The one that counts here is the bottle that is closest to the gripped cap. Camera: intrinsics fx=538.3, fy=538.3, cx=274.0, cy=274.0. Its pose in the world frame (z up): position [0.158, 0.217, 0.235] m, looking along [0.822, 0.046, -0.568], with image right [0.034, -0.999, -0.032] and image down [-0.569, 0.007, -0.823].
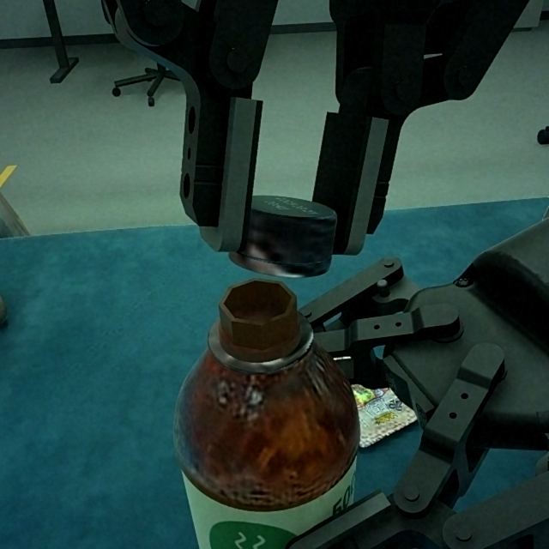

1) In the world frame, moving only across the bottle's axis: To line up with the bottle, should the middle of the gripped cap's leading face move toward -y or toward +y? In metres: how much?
0.0069 m +y
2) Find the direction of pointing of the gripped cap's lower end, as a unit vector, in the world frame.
[-0.28, 0.14, -0.95]
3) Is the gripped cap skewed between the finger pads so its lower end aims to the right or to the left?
right
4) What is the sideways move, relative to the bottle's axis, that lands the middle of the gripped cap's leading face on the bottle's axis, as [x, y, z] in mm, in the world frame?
[1.6, 6.9, 0.0]
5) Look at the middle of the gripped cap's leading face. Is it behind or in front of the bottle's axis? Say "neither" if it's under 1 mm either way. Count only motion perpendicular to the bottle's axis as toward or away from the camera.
in front
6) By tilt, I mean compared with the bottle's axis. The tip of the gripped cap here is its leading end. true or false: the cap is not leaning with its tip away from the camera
true
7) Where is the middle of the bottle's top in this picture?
(257, 299)
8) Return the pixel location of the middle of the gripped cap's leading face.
(279, 260)
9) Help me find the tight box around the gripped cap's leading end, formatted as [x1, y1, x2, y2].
[228, 245, 329, 278]
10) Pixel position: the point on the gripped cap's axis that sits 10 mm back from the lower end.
(283, 225)
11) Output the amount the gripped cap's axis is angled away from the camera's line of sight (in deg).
73
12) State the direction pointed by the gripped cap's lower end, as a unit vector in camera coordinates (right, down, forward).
[-0.12, 0.94, 0.32]
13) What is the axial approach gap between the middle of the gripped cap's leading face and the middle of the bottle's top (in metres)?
0.0149
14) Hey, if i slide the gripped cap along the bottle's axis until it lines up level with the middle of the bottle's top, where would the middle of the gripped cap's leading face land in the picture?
(280, 302)
